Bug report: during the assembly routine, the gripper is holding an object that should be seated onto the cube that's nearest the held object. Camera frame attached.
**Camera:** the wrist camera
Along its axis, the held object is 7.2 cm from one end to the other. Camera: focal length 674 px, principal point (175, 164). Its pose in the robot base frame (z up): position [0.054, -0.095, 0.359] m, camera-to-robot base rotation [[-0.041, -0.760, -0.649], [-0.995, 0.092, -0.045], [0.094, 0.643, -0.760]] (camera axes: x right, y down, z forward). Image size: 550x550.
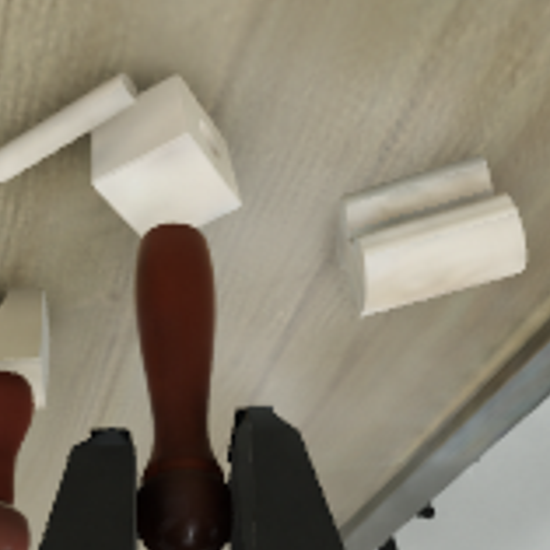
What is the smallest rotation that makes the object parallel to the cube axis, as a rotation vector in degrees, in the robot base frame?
[3, 1, 0]

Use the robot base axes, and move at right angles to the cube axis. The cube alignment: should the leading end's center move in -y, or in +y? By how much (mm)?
0 mm

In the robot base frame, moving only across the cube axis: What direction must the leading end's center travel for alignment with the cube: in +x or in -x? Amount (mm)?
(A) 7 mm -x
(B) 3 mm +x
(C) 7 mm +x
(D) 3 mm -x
B

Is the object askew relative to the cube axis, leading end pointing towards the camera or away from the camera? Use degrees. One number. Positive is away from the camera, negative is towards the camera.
-1

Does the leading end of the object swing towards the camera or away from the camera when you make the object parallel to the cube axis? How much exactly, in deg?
1° away

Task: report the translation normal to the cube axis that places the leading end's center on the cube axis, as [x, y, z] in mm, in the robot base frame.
[3.1, -0.4, 0.0]

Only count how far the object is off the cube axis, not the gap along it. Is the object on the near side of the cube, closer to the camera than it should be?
No

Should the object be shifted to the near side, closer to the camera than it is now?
Yes

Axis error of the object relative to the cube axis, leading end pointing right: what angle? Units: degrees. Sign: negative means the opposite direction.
3

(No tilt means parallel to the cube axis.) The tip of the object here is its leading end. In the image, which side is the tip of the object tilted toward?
Right
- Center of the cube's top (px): (169, 197)
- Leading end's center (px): (172, 244)
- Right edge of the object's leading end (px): (208, 242)
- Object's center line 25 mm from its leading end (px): (176, 330)
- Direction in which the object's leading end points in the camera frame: [-0.03, -0.66, 0.75]
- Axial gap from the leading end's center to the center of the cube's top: 14 mm
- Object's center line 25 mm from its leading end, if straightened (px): (183, 328)
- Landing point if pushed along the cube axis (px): (168, 205)
